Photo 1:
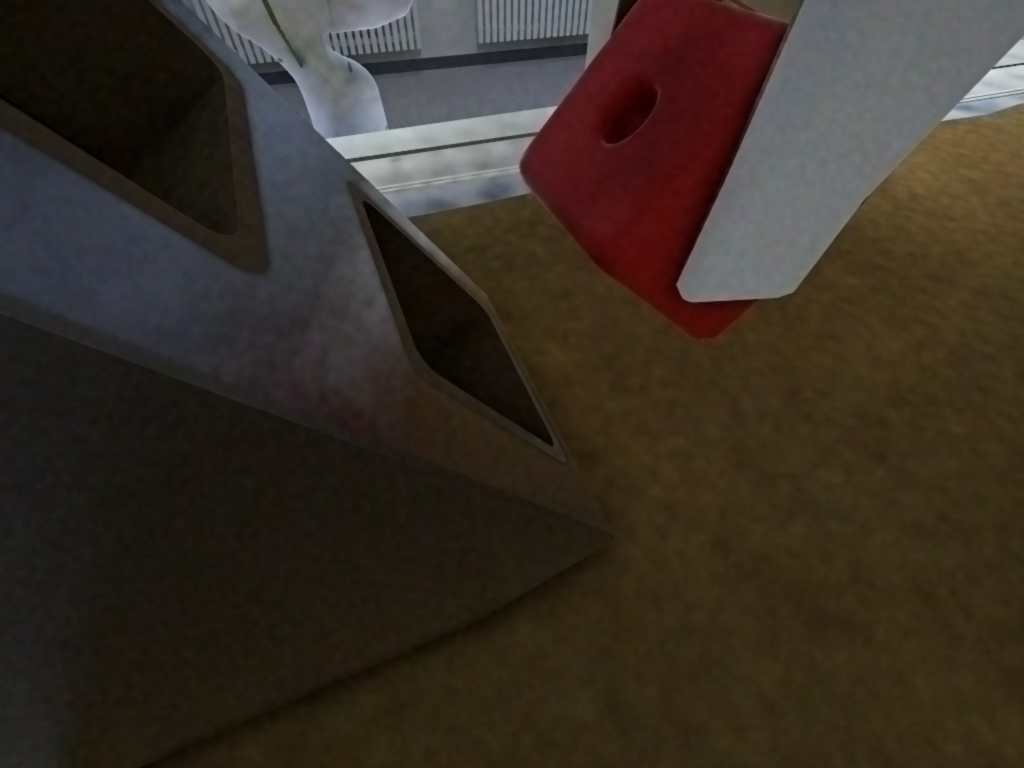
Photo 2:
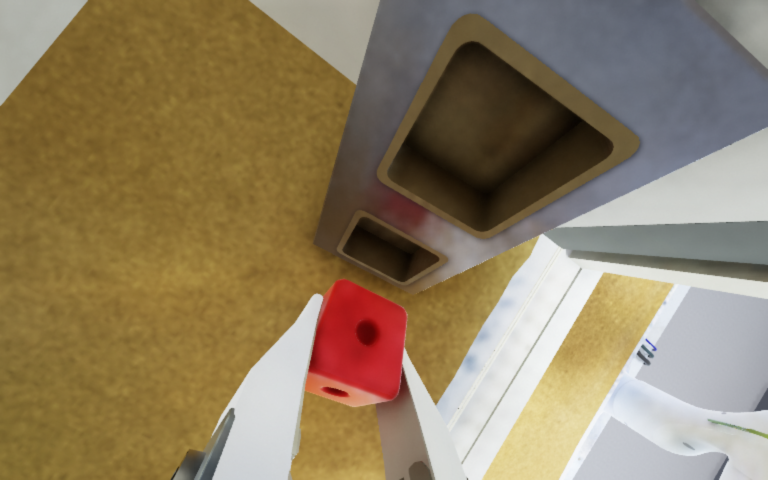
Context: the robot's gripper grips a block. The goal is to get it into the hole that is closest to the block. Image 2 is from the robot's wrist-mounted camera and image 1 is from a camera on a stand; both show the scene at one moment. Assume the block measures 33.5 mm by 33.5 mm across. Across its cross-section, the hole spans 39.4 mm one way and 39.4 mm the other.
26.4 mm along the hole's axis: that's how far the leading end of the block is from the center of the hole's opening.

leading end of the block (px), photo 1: (607, 260)
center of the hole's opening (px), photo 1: (463, 328)
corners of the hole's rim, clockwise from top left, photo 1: (358, 193), (485, 309), (558, 450), (421, 364)
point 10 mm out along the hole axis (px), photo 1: (509, 293)
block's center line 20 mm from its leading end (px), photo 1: (697, 161)
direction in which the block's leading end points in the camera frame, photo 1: [-0.63, 0.68, 0.37]
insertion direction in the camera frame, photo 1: [-0.79, 0.57, 0.23]
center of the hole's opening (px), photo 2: (385, 254)
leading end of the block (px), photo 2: (359, 306)
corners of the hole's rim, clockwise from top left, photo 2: (362, 214), (442, 258), (402, 283), (340, 251)
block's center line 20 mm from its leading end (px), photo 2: (346, 351)
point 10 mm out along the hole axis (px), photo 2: (379, 272)
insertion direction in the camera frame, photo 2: [0.32, -0.77, 0.54]
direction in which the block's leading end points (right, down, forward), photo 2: [0.17, -0.68, 0.71]
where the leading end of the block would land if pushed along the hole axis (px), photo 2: (378, 258)
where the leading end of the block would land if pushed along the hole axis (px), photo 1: (486, 350)
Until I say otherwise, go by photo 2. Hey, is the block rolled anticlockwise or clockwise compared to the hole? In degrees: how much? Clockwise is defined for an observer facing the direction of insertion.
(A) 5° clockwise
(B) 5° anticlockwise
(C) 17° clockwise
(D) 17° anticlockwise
A
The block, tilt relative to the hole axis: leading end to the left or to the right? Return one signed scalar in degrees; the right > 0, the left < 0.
-6
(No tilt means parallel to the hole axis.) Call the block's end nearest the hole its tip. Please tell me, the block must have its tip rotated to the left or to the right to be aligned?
To the right.
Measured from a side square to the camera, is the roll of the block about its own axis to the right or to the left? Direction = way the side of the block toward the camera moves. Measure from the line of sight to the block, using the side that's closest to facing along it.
right
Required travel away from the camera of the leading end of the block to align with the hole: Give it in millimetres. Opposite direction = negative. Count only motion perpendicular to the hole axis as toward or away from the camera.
-6.4
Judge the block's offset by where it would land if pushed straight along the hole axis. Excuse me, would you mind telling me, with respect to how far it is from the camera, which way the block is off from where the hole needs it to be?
Too far from the camera
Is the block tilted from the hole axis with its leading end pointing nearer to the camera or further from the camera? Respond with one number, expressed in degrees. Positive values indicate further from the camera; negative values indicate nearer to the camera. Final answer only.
13
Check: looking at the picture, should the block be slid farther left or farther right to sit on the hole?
Farther right
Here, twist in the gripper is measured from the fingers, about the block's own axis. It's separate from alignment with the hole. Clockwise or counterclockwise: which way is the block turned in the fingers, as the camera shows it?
counterclockwise
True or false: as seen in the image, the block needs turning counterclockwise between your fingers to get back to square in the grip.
False
